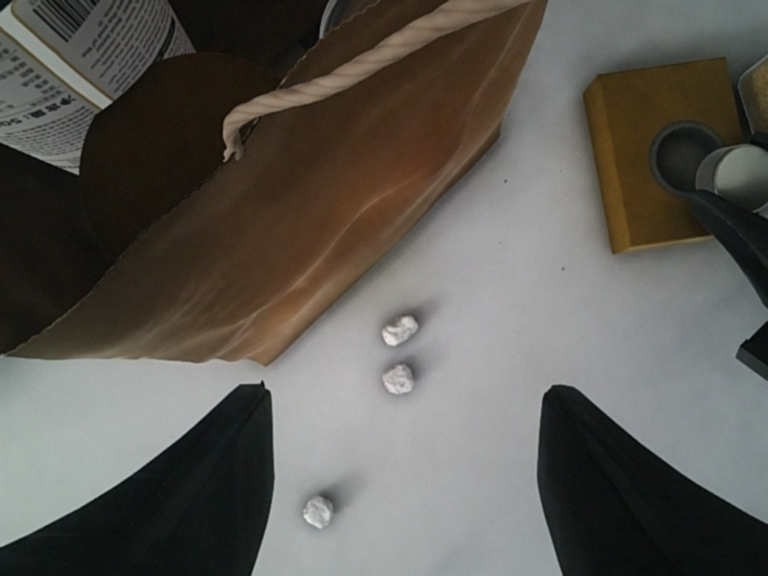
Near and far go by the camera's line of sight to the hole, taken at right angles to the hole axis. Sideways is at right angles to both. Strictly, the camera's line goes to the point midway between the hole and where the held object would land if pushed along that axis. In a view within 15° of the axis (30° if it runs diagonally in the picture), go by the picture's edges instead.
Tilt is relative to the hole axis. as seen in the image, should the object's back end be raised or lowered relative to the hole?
it should be raised.
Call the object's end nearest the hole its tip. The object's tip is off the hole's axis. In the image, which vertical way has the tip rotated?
Up
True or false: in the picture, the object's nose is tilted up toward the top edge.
True
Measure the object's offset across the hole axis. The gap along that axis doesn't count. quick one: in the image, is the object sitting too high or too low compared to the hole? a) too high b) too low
b
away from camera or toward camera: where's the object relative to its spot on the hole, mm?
away from camera, 8.2 mm
